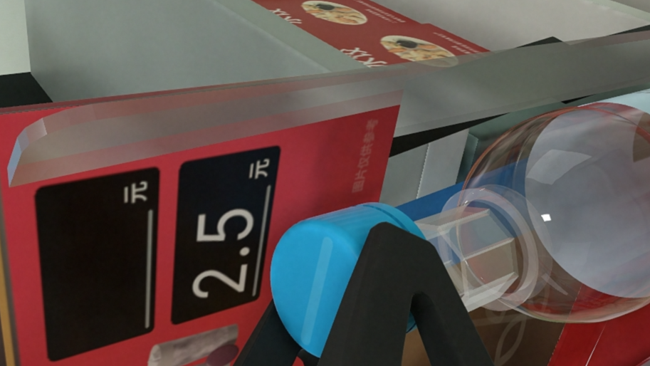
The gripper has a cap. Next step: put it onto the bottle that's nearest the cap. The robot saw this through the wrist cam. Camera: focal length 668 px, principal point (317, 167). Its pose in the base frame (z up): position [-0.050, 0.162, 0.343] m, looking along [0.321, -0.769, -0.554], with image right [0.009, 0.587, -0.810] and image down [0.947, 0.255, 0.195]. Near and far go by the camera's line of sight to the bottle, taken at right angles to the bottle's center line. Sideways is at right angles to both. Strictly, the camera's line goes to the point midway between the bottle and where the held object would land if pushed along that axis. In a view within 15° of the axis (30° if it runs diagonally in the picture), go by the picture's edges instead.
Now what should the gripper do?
Swing the cap's rear end 13 deg away from the camera, pivoting on its leading end. Shift the cap 4 mm down in the image and 4 mm away from the camera. Then push it straight on.
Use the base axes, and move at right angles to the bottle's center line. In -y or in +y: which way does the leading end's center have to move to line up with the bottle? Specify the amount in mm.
0 mm
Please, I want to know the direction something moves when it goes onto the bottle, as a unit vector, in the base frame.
[0.00, 0.00, -1.00]
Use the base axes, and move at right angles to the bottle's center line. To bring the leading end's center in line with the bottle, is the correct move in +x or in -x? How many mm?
+x, 6 mm
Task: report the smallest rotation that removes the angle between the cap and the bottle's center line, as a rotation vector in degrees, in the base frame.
[11, 7, 0]
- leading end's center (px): (379, 268)
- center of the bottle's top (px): (431, 270)
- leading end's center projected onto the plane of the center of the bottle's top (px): (433, 249)
